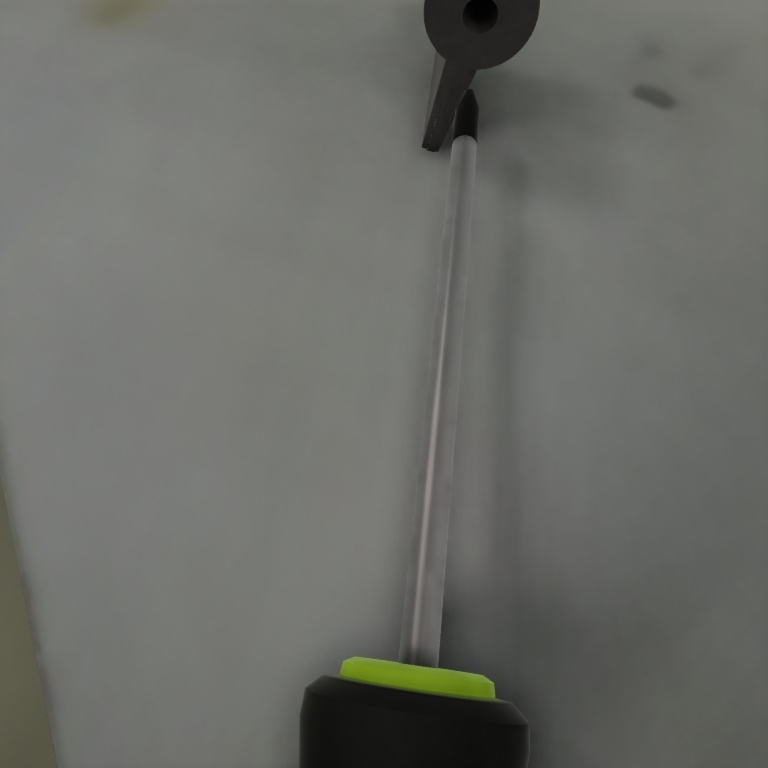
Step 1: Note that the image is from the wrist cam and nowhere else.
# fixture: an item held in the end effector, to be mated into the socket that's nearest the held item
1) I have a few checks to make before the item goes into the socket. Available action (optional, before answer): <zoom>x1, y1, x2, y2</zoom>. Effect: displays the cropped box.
<zoom>320, 0, 610, 290</zoom>
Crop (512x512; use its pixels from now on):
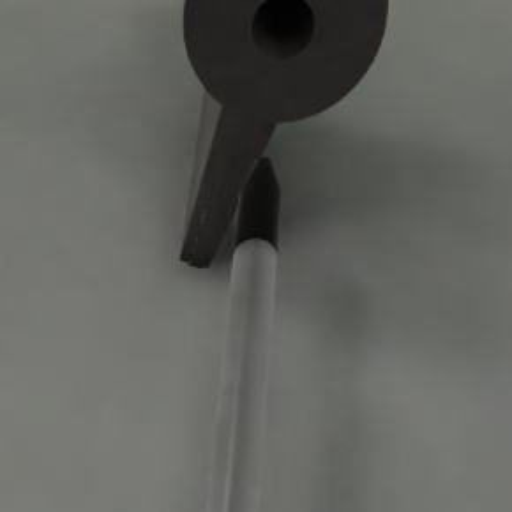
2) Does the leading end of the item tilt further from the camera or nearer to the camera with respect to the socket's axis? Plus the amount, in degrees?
Further, 1°
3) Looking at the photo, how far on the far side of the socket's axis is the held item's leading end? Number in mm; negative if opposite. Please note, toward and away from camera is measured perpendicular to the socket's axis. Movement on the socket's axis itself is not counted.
7.1
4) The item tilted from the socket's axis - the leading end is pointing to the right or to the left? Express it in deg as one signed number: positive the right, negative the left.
0
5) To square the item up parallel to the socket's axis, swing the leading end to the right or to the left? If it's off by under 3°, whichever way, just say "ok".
ok
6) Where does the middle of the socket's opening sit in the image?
(283, 27)
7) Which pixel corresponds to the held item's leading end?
(263, 162)
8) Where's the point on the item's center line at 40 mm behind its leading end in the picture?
(237, 450)
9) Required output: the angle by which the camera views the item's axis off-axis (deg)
35°
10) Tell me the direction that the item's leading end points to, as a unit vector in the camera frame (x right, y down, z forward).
[0.13, -0.89, 0.44]
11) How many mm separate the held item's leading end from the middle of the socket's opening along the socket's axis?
11.9 mm
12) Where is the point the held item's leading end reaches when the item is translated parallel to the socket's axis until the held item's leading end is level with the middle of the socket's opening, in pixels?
(270, 93)
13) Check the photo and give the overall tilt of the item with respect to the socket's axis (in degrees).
1°
